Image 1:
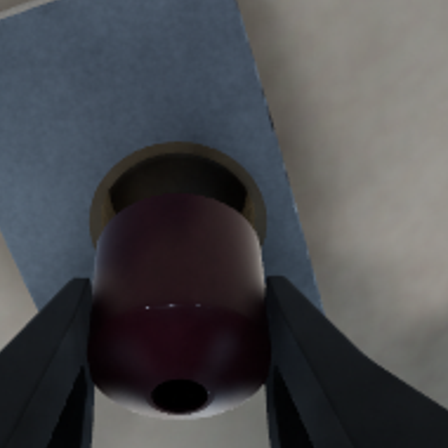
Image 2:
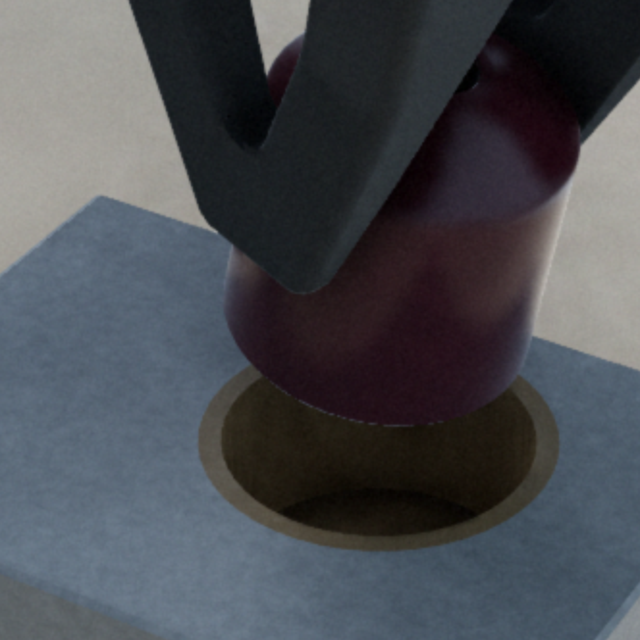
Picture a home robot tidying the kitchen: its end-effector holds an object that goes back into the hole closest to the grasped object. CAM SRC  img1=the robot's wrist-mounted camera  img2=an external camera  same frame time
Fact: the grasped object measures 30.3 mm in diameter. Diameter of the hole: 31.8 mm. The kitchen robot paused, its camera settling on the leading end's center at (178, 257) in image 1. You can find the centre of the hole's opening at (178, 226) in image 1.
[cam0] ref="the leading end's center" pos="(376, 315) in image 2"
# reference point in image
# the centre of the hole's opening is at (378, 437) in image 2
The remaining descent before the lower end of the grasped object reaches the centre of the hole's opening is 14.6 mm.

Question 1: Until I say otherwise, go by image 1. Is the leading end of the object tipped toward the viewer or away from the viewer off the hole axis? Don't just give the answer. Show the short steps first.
If it were straight, the object would be seen about 29° from end-on
It's seen about 42° from end-on
Its back end leans 42 - 29 = 13° away from the viewer, so its leading end points toward the viewer
=> Toward

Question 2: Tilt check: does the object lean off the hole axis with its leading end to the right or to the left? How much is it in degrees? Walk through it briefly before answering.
Leading end at (178, 257)
30 mm back along its center line: (179, 387)
If it were straight, that would be at (178, 355)
The difference has a component of 1.5 px to the right
At about 6.69 px/mm, that's 1.5 / 6.69 = 0.2 mm
Its back end leans asin(0.2 / 30) = 0° that way
=> 0°
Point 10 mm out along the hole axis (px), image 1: (177, 249)
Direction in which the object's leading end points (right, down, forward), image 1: [-0.02, -0.53, 0.85]
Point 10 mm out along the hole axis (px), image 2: (379, 356)
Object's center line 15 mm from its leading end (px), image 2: (403, 201)
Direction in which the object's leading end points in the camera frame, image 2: [-0.18, 0.66, 0.73]
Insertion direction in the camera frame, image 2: [-0.02, 0.78, 0.63]
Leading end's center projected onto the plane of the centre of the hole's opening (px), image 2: (375, 434)
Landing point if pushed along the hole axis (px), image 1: (178, 223)

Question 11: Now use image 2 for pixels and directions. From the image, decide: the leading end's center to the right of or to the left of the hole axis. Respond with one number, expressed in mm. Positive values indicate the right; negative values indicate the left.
-0.3

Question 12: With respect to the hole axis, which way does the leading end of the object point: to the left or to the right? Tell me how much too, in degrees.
Left, 9°
